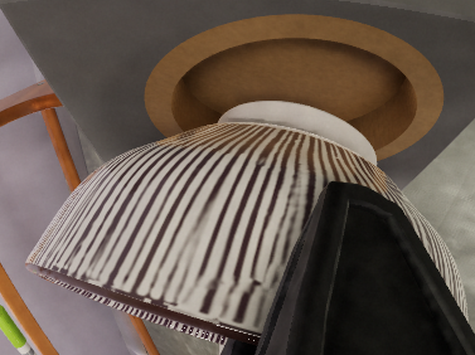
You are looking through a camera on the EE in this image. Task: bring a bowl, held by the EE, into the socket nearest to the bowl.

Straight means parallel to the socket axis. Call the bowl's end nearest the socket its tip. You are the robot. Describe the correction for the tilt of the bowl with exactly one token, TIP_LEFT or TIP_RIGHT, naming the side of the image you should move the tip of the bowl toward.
TIP_LEFT
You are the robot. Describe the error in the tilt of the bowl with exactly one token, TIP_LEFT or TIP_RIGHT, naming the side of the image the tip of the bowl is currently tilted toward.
TIP_RIGHT
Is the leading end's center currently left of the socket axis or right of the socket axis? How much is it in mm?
right, 0.4 mm
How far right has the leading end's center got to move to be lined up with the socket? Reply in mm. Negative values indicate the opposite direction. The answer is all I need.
-0.4
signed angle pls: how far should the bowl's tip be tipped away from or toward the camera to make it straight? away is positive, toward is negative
-5°
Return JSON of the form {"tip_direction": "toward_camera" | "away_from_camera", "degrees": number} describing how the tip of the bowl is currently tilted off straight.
{"tip_direction": "away_from_camera", "degrees": 5}
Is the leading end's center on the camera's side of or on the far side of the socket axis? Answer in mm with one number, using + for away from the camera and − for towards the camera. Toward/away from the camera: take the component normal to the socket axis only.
1.1
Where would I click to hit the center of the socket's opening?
[294, 117]
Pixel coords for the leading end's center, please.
[295, 149]
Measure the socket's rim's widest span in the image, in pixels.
246 px
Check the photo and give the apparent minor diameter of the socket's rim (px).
127 px
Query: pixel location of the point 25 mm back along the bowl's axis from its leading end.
[275, 226]
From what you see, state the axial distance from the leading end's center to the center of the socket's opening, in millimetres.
10.4 mm
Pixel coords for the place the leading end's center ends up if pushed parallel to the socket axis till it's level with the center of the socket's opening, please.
[295, 119]
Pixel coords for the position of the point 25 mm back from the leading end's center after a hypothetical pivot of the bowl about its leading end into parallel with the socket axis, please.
[295, 230]
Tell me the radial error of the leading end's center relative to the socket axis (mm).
1.2 mm
